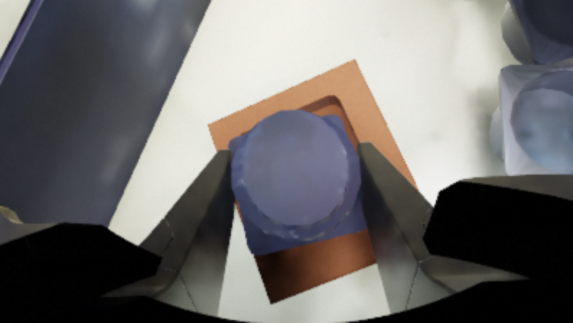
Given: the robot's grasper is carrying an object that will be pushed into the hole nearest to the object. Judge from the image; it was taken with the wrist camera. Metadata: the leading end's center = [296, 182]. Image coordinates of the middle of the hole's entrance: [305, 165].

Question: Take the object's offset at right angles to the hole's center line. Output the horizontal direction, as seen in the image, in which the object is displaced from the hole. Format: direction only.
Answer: left

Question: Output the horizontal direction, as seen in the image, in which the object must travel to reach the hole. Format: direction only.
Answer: right

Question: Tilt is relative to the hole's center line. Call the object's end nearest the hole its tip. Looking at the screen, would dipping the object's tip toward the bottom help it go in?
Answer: No

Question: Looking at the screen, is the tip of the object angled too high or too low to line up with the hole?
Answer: Too low

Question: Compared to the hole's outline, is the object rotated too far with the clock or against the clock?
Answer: with

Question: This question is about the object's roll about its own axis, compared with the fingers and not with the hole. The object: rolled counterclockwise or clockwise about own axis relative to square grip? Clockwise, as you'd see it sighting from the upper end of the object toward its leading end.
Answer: Counterclockwise

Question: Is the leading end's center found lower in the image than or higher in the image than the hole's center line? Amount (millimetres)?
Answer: Lower, 7.1 mm

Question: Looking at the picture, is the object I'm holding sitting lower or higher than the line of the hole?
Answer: lower

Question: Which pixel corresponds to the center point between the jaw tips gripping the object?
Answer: [291, 157]

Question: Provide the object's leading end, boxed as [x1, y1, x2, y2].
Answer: [227, 113, 372, 257]

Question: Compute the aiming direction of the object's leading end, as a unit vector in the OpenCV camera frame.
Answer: [0.06, 0.26, 0.96]

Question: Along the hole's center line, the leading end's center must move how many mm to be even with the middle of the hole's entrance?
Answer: Hard to tell from nearly end-on: roughly 0 to 16 mm. A look from the side would settle it.

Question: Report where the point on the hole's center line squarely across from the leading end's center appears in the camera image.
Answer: [303, 163]

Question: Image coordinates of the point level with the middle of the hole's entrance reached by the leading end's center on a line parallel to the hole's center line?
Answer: [299, 184]
